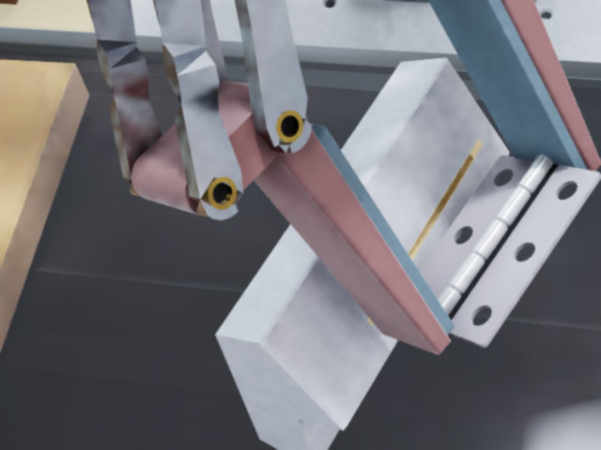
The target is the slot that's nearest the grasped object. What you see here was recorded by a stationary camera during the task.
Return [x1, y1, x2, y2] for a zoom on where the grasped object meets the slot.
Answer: [311, 30, 601, 320]
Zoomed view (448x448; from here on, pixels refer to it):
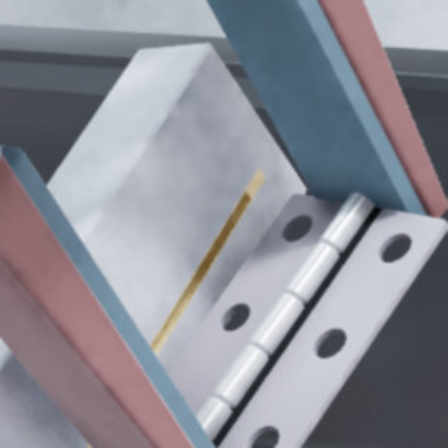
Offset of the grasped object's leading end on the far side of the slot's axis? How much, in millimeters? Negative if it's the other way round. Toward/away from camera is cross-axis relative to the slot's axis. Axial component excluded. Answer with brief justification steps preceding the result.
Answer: Leading end at [212, 312], slot at [180, 307]
Gap along the axis ≈ 6.5 mm
Pushed straight in, it lands at [181, 310]
Its miss has a component of 1.9 px away from the camera
Scale that way ≈ 4.15 px/mm
Offset = 1.9 / 4.15 = 0.5 mm
Answer: 0.5
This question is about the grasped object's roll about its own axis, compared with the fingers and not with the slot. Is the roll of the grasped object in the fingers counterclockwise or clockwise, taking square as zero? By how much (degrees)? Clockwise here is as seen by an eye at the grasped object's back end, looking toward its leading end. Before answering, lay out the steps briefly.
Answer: Across its leading end, its midline runs from [125, 435] to [295, 194]
Square in the fingers, that would run from [112, 419] to [306, 211]
So it's rolled about 9° counterclockwise
Answer: Counterclockwise, 9 degrees
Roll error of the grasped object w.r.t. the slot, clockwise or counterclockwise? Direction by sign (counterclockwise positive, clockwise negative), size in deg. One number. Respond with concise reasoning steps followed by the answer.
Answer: Across its leading end, its midline runs from [125, 435] to [295, 194]
Matched to the slot, that would run from [119, 428] to [300, 201]
So it's rolled about 4° counterclockwise
Answer: 4
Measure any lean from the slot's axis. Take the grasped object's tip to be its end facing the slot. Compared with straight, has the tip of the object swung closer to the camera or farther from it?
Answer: farther
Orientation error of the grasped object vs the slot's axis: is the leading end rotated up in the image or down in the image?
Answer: Up
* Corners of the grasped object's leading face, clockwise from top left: [293, 192], [297, 196], [127, 437], [123, 433]
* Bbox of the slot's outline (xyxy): [102, 190, 251, 431]
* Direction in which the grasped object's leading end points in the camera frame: [-0.54, -0.17, 0.82]
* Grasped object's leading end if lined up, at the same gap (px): [210, 308]
